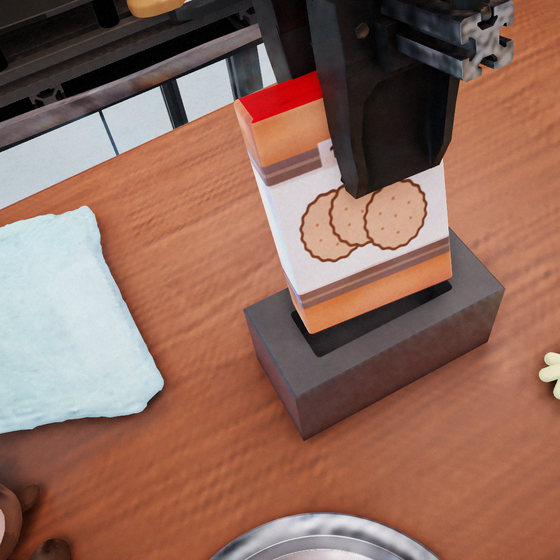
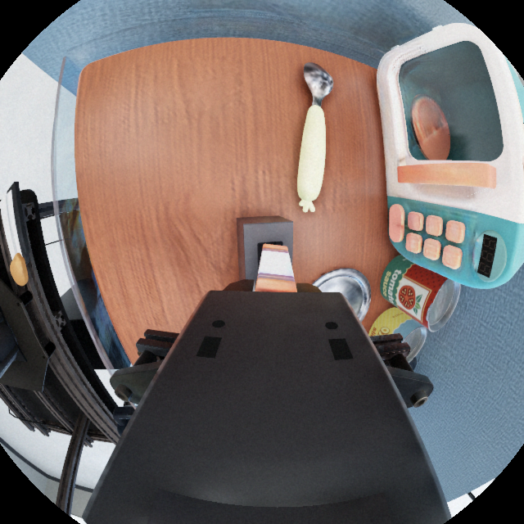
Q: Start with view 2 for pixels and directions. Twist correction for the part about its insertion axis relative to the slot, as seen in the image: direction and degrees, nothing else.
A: counterclockwise 7°
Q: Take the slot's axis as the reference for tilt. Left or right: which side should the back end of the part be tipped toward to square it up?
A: Right
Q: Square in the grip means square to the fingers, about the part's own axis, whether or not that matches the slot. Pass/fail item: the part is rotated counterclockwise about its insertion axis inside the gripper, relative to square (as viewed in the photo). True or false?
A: False
